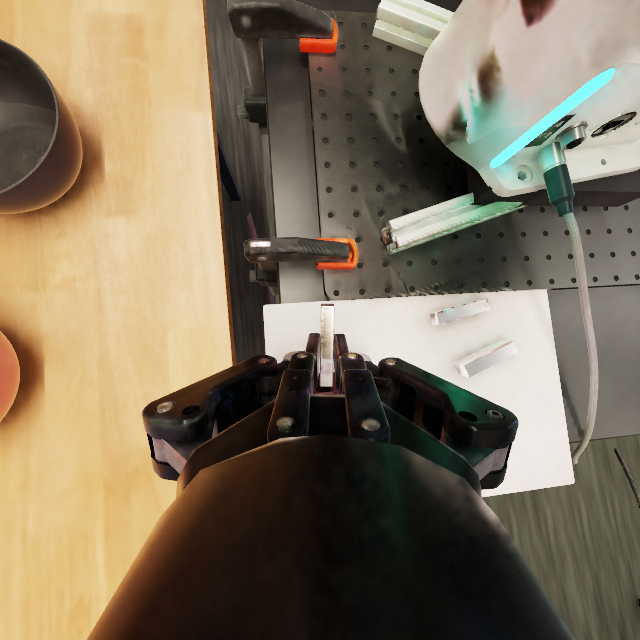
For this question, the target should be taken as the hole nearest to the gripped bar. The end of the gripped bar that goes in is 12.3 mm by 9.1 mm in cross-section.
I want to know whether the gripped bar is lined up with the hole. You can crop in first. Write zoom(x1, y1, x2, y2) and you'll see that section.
zoom(280, 310, 380, 410)
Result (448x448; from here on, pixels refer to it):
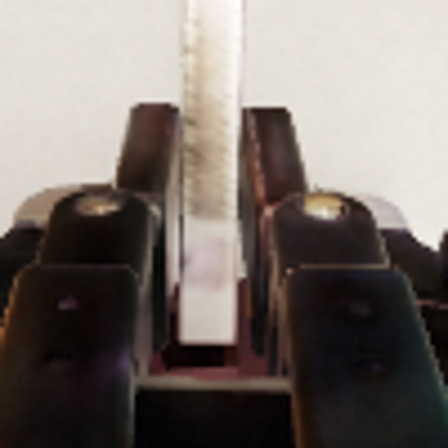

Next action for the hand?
Tilt the gripped bar's rear end 11° towards the camera, pivoting on its leading end. Twist it 8° counterclockwise, as seen from its rear end. Move the gripped bar 2 mm left. Then slide it straight in.

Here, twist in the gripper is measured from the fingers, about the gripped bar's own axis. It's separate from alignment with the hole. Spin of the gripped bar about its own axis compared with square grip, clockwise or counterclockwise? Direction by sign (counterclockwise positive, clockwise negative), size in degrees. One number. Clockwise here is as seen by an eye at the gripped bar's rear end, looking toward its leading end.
1

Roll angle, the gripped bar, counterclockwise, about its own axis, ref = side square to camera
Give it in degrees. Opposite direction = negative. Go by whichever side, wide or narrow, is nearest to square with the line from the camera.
1
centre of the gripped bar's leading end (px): [206, 330]
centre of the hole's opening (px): [196, 338]
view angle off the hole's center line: 54°
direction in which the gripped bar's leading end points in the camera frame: [-0.01, 0.98, 0.20]
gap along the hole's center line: 1 mm
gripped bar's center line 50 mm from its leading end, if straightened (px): [210, 40]
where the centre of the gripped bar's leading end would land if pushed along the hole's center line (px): [206, 337]
